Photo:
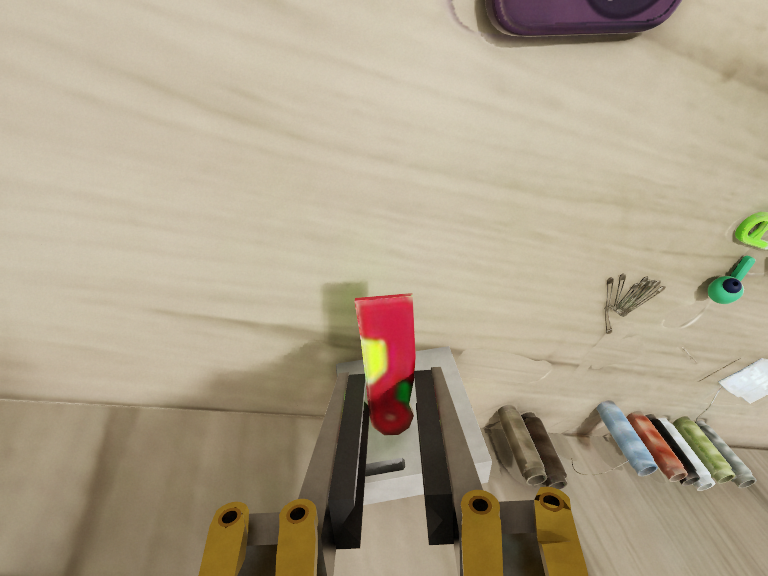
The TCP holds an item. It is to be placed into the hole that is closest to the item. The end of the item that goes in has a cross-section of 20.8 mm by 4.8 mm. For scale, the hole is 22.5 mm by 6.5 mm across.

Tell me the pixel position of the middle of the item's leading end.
(393, 433)
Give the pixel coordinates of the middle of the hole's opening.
(383, 467)
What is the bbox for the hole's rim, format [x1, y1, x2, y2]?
[361, 457, 405, 476]
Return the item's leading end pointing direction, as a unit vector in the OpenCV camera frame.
[0.07, 0.91, 0.41]
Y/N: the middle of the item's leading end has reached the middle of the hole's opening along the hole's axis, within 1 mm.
no
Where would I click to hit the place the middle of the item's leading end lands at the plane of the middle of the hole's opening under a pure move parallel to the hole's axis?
(395, 460)
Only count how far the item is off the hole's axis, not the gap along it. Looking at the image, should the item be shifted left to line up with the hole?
Yes
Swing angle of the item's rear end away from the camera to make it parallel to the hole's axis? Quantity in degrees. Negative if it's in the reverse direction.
-15
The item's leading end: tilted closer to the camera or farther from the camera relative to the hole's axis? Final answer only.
closer
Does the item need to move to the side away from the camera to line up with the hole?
No
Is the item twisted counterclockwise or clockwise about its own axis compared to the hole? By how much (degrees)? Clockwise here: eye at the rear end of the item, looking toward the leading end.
2 degrees clockwise
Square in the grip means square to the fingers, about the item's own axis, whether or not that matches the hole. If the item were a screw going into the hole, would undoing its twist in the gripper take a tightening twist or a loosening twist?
It would take a tightening twist of 6 degrees.
